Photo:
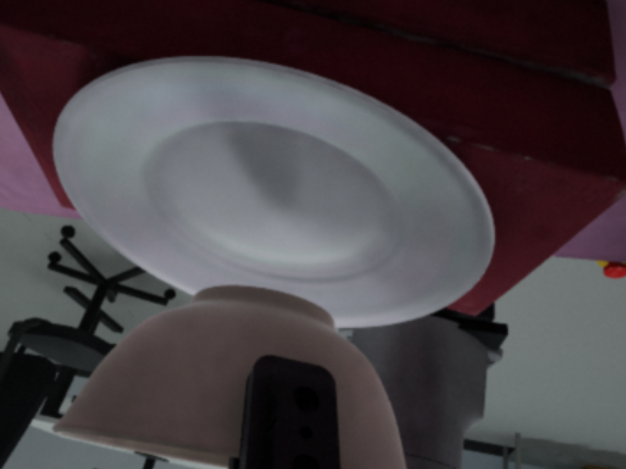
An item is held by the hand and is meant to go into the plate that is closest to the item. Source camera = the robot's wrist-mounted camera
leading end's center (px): (263, 314)
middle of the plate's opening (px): (264, 239)
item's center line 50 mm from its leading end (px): (237, 449)
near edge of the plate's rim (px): (303, 84)
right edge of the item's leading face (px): (333, 328)
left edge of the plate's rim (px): (68, 183)
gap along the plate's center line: 32.8 mm
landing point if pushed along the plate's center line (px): (282, 245)
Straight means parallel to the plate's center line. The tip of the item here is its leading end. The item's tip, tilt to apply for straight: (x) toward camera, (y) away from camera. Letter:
y
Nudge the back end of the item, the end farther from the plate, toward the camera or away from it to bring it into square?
Toward the camera
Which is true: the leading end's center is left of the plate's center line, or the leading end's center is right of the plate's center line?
right
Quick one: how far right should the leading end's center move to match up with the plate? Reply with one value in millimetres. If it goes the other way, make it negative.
-7.9
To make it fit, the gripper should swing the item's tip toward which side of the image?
Right
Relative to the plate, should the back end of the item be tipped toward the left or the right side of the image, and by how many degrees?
Toward the left side, 4 degrees
